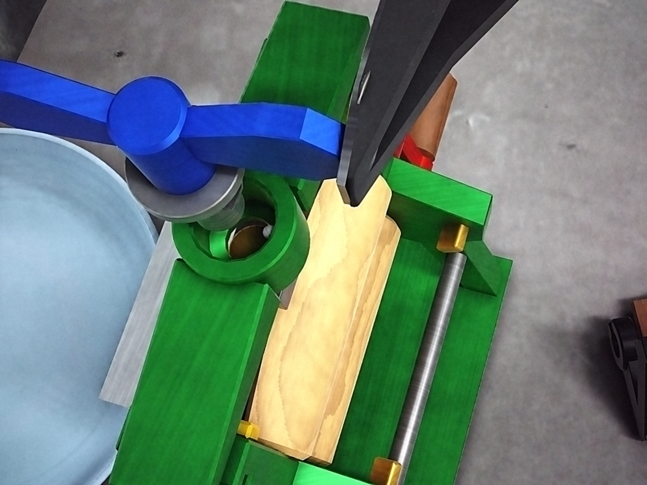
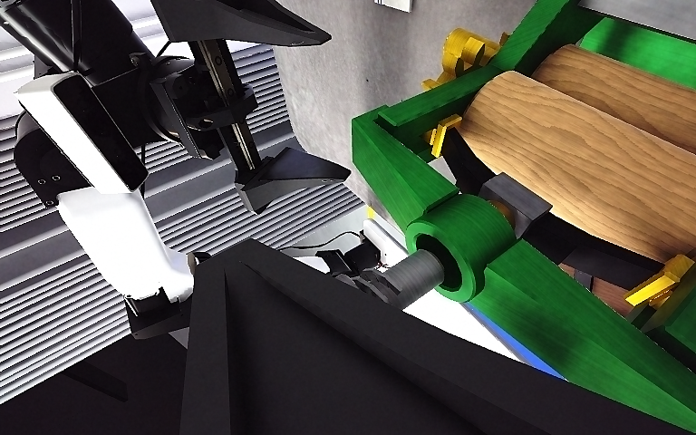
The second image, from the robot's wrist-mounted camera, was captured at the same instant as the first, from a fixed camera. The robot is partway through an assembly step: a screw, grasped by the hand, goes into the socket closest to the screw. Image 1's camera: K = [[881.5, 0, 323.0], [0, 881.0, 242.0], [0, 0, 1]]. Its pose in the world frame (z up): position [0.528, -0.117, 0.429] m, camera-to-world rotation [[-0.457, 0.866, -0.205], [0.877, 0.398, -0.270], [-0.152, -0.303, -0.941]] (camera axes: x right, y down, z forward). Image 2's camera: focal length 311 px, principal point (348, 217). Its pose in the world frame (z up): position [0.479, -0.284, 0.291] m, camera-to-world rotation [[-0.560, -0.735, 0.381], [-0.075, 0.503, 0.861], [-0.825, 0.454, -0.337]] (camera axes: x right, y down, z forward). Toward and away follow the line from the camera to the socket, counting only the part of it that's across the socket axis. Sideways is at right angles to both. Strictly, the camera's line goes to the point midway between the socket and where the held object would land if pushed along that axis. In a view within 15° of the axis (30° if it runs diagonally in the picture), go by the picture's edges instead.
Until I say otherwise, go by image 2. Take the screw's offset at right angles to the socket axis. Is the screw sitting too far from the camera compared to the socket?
No

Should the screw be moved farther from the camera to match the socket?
Yes
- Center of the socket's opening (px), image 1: (233, 218)
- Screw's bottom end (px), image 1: (220, 208)
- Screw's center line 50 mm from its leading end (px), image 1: (149, 118)
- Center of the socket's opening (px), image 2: (435, 262)
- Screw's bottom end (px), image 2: (433, 263)
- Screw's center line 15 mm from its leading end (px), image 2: (395, 289)
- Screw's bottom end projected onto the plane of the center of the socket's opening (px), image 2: (439, 259)
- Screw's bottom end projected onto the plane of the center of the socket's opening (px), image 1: (223, 212)
